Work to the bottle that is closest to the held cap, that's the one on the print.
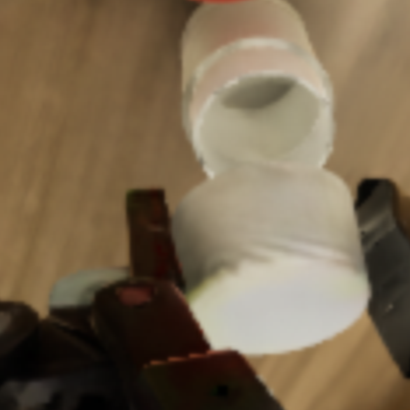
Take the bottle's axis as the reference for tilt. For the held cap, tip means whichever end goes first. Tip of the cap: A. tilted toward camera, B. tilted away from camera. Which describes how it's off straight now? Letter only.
A

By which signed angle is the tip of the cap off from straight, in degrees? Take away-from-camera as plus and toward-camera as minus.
-22°

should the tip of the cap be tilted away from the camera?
yes

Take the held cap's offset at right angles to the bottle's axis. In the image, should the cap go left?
No

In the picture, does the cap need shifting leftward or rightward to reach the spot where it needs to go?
It needs shifting rightward.
